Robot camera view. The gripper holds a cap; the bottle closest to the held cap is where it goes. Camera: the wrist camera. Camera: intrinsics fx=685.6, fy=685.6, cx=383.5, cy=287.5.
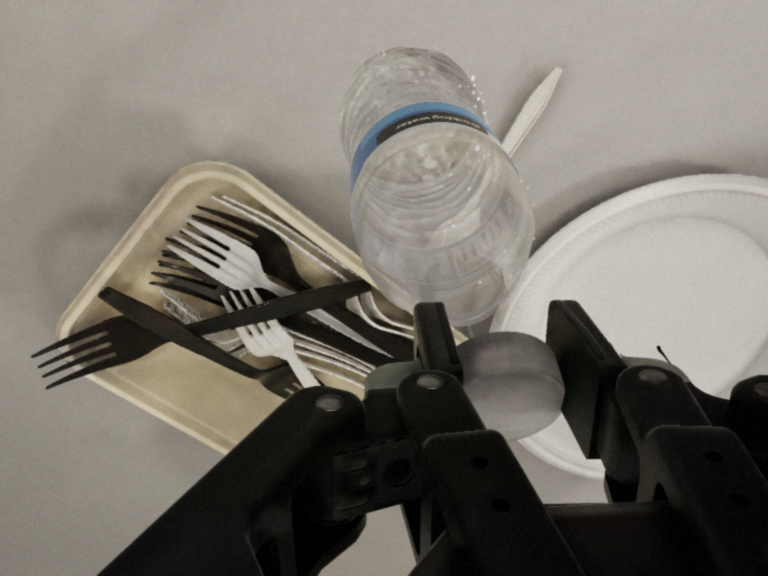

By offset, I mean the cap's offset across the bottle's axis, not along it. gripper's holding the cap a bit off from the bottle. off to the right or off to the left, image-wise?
to the right
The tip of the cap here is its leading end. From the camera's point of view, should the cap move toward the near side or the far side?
Toward the near side.
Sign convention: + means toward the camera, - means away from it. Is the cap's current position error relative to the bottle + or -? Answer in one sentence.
The error is -.
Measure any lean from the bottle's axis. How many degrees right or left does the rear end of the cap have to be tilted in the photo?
4° right.
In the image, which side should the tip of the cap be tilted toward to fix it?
Left
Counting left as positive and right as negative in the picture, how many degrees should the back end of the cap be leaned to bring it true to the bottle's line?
-4°
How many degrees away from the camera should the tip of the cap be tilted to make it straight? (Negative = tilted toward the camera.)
13°
